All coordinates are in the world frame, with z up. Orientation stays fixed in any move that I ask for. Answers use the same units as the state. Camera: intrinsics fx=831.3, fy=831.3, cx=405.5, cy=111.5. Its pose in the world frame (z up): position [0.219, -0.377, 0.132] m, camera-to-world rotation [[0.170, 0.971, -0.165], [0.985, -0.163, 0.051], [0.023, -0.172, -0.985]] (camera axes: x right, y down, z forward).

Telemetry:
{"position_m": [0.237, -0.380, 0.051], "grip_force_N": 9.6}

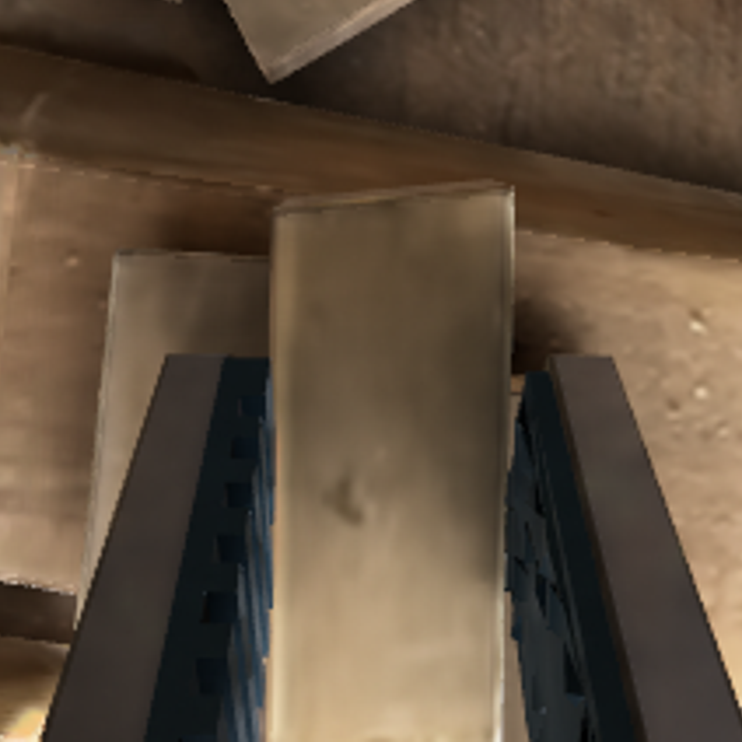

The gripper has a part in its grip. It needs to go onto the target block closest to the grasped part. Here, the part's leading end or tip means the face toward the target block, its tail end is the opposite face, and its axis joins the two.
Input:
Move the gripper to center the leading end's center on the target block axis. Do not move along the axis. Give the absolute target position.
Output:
[0.237, -0.401, 0.051]

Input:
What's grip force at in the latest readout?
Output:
9.6 N

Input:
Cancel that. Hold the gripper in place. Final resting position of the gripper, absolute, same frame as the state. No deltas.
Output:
[0.237, -0.380, 0.051]
